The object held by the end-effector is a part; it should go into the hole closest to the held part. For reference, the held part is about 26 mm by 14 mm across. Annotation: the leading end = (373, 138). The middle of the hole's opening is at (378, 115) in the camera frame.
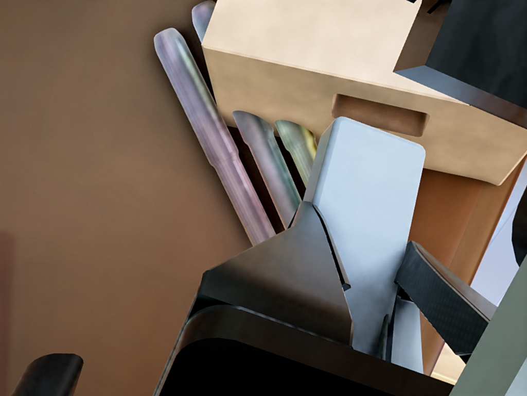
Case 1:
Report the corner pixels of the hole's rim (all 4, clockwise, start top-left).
(333, 92), (431, 114), (421, 138), (330, 117)
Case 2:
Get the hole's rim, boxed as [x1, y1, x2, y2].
[330, 92, 431, 138]
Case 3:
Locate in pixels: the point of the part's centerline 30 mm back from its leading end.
(348, 242)
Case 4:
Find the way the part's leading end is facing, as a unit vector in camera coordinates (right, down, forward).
[0.27, -0.91, 0.32]
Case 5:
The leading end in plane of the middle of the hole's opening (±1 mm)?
no
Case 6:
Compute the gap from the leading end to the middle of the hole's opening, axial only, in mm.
9.4 mm
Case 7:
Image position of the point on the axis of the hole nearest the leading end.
(371, 145)
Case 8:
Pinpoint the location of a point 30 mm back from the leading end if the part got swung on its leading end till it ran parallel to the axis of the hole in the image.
(347, 242)
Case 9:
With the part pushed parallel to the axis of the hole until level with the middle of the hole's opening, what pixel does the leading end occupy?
(380, 108)
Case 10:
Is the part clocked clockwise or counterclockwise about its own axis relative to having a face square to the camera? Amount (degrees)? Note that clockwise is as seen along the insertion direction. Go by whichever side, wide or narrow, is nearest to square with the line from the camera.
clockwise, 16.5°
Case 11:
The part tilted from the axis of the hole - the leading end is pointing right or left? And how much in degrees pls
left, 0.3°
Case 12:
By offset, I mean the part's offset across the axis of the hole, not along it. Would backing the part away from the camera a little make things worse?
No
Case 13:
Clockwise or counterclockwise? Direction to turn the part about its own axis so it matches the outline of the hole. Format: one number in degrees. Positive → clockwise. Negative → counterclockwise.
-16.2
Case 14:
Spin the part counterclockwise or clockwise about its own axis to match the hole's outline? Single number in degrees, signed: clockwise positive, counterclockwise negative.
-16.2
